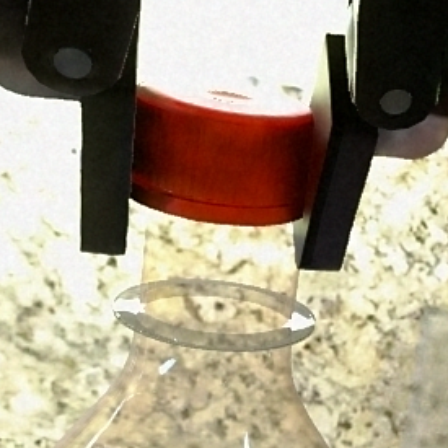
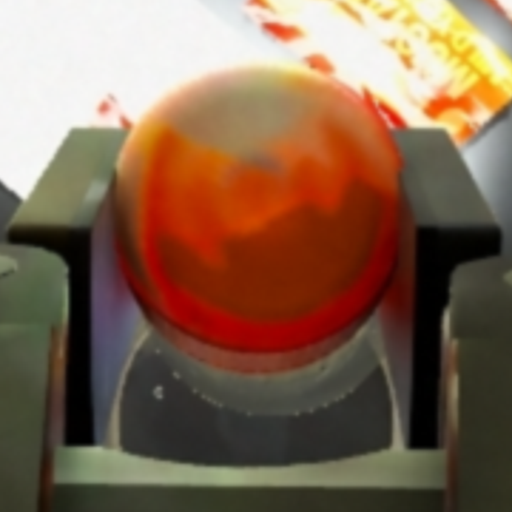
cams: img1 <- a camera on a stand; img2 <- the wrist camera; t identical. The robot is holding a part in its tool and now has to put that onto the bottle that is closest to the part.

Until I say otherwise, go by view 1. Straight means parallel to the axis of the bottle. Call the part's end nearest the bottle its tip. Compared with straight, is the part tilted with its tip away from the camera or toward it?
It's tilted with its tip away from the camera.
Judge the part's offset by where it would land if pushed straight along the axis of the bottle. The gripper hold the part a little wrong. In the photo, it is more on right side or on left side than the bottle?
Left side
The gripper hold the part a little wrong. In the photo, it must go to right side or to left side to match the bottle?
Right side
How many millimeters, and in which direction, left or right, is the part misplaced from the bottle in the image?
2.0 mm, left
